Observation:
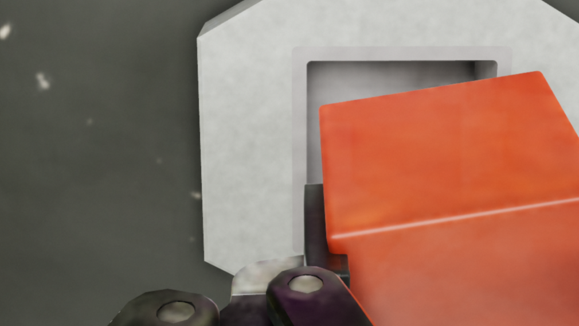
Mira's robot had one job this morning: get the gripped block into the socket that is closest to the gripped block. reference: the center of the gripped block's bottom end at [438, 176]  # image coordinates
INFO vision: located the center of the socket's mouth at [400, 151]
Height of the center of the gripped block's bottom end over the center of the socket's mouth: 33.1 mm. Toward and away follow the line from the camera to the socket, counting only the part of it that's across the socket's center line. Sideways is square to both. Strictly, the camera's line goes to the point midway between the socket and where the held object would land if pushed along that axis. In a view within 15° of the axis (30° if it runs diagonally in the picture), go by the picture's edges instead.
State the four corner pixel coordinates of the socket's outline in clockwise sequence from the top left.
[306, 60], [497, 60], [487, 236], [306, 239]
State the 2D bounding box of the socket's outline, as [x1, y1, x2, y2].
[306, 60, 497, 239]
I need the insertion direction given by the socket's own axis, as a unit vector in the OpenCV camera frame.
[-0.08, -0.26, 0.96]
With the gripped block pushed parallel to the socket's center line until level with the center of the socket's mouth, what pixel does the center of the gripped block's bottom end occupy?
[414, 135]
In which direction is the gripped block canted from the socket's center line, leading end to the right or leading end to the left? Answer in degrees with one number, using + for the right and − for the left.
9
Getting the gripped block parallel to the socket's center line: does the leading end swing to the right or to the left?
Left
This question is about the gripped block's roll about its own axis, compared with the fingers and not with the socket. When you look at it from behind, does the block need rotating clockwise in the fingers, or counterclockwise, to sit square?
clockwise
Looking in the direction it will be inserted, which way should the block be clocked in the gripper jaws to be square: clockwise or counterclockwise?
Clockwise
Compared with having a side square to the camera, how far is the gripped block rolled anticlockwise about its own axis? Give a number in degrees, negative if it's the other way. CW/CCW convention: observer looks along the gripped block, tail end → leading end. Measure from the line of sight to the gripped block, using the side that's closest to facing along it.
-7
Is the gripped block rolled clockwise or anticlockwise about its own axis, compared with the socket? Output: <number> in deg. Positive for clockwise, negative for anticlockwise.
-10
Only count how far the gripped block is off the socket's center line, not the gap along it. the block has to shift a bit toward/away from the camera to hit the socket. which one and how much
away, 2 mm
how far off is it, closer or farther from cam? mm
closer, 2 mm
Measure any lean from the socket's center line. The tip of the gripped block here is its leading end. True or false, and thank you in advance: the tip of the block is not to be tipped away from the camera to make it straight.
False
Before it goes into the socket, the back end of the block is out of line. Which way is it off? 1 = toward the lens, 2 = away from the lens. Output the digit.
2
